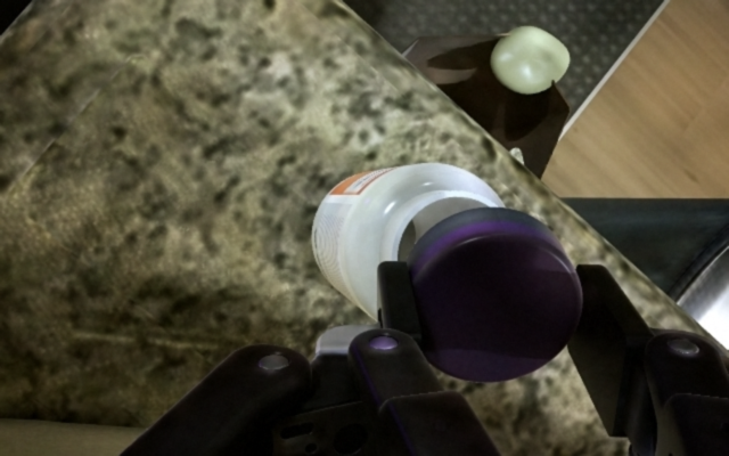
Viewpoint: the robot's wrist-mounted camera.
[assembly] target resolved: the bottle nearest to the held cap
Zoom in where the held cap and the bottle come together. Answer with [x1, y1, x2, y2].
[300, 120, 580, 400]
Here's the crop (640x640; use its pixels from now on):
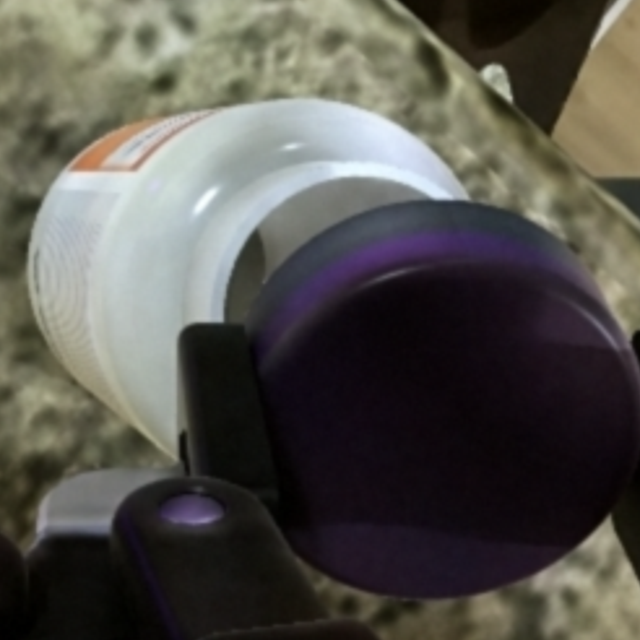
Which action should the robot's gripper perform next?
Tilt the held cap's rear end 25° toward the top of the picture, pivoting on its leading end. Move the held cap 3.7 mm toward the top of the picture and 3.4 mm to the near side. Then slide it straight on.
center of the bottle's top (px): (359, 315)
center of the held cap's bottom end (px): (421, 370)
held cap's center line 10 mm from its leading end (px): (438, 422)
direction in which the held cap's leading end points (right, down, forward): [-0.02, -0.44, 0.90]
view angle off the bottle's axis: 19°
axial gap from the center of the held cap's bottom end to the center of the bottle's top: 13.6 mm
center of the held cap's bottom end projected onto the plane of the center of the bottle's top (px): (378, 356)
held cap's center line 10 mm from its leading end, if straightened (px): (457, 382)
